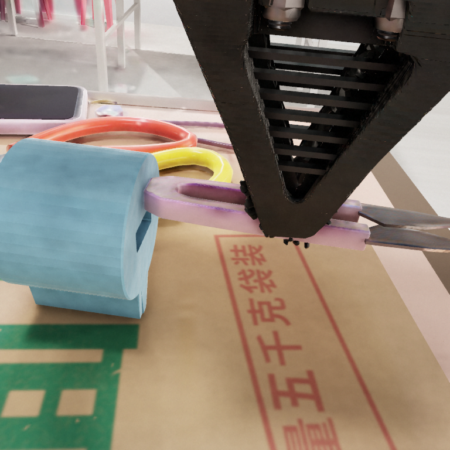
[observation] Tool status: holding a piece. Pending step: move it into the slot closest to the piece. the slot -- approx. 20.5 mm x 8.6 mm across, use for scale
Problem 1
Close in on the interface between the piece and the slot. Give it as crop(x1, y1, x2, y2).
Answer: crop(100, 110, 270, 280)
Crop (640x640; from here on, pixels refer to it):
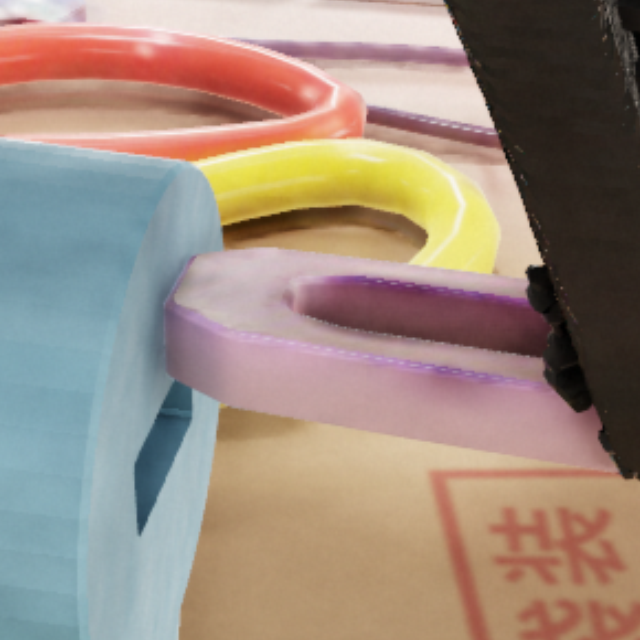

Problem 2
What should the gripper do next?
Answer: Roll the piece 2° anticlockwise, as seen from its tail end. Shift the piece 11 mm toward the bottom of the picture and 4 mm away from the viewer. Then guide it straight in.

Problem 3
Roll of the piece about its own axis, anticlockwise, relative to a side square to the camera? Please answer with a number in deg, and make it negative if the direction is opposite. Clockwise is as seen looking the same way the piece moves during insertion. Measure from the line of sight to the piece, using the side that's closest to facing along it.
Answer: 28

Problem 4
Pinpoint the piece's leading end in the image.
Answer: (175, 313)

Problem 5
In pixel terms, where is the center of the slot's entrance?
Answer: (165, 439)

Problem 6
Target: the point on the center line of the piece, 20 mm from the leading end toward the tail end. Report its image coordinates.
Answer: (407, 346)

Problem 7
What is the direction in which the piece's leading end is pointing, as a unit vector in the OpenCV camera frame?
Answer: [-0.99, -0.14, 0.02]

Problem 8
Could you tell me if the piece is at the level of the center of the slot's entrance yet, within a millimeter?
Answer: yes

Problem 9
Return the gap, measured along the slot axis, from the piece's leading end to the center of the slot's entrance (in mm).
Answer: 0

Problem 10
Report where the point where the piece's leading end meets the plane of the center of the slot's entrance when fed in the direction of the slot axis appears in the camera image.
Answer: (171, 313)
